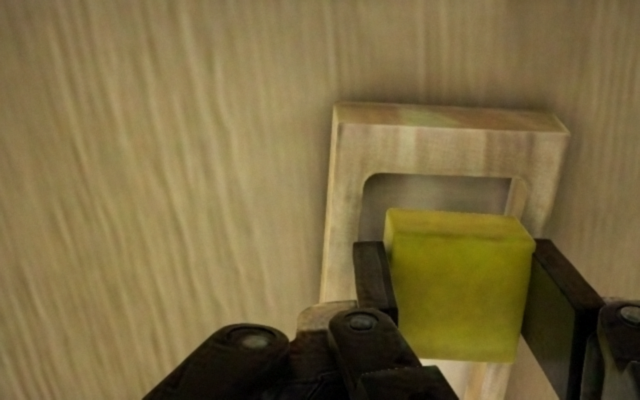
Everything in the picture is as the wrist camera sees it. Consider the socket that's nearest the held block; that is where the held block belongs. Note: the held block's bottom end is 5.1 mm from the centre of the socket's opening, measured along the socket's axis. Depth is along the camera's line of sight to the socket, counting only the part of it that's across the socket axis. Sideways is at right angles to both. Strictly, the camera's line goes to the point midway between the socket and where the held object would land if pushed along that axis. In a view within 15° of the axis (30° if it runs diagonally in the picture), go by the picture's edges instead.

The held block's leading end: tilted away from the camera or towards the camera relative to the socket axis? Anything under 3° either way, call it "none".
away
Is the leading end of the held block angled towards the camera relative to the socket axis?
no
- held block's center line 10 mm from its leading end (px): [451, 287]
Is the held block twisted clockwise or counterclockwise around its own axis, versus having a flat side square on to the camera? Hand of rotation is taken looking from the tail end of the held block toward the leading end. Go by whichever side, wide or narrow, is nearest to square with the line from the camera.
clockwise
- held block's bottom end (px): [443, 269]
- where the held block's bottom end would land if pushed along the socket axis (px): [439, 257]
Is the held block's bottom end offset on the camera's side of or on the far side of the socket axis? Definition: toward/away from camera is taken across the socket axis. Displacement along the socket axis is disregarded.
far side
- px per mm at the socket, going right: 4.1
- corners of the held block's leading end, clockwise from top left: [386, 206], [516, 214], [497, 329], [373, 321]
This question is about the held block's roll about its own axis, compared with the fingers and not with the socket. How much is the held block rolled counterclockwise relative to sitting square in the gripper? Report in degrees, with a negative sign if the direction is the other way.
-5.2
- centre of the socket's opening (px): [436, 245]
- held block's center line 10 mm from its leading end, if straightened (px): [452, 294]
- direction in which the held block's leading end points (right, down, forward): [-0.01, -0.32, 0.95]
